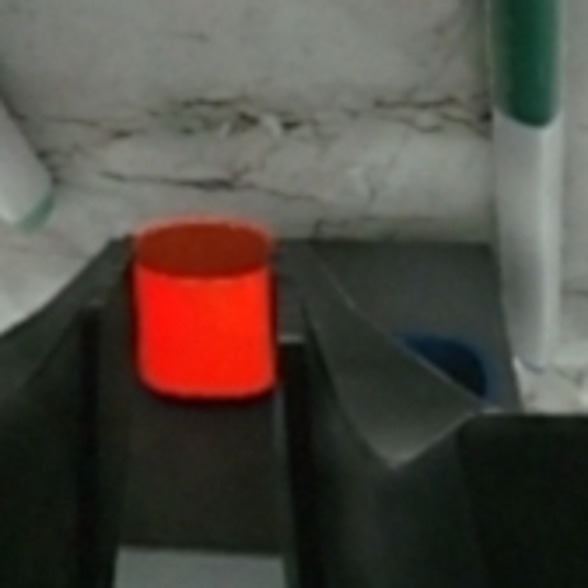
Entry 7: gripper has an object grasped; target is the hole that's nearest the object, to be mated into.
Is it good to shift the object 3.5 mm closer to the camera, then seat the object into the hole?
Not yet. That move goes the wrong way. Tilt the object's rear end 7° closer to the camera, pivoting on its leading end. Shift the object 3.5 mm farther from the camera. Then guide it straight in.
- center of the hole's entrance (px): (209, 367)
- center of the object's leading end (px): (210, 360)
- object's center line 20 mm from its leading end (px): (205, 290)
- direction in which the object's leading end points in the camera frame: [0.03, 0.76, 0.65]
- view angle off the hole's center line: 31°
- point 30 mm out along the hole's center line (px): (202, 281)
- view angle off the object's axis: 38°
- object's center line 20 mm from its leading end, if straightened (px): (205, 301)
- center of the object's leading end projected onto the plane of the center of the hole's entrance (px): (212, 382)
